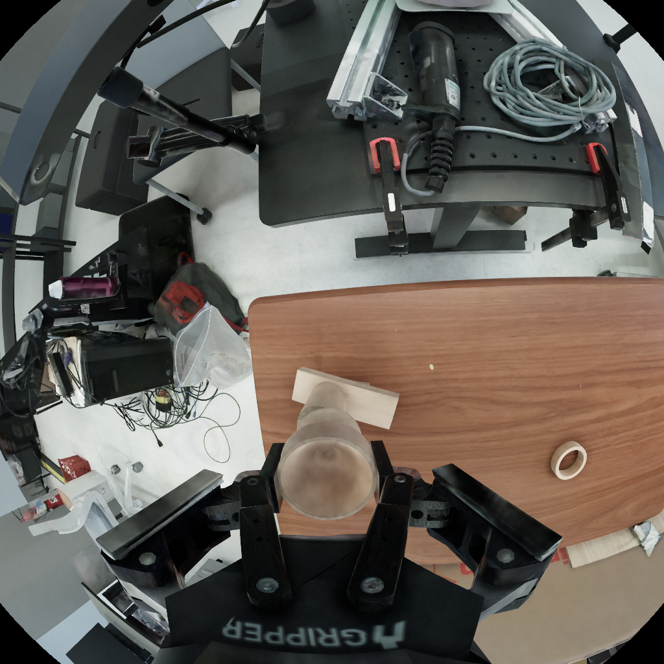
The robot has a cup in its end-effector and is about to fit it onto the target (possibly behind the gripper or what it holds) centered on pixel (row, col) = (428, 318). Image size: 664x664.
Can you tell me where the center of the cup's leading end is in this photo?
(328, 437)
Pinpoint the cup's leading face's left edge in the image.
(296, 436)
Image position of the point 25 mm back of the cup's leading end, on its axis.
(327, 453)
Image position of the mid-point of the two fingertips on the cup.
(327, 455)
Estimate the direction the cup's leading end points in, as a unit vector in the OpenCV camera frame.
[0.01, -0.02, 1.00]
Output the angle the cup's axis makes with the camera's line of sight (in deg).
21.4
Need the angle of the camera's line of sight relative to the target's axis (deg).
29.5
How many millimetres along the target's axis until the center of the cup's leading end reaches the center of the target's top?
5.6 mm
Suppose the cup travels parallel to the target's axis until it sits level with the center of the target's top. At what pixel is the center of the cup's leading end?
(331, 433)
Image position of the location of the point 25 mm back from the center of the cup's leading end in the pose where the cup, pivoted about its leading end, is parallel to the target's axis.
(316, 455)
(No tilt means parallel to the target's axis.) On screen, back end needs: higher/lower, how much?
Lower, 4.2°
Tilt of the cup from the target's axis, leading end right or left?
left
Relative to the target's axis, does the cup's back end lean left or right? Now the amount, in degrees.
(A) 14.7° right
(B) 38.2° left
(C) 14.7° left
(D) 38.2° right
A
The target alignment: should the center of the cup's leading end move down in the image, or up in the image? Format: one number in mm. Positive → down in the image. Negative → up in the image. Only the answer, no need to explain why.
-3.1
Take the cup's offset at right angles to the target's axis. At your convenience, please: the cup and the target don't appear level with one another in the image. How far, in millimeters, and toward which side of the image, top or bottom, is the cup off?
Toward the bottom, 3.1 mm
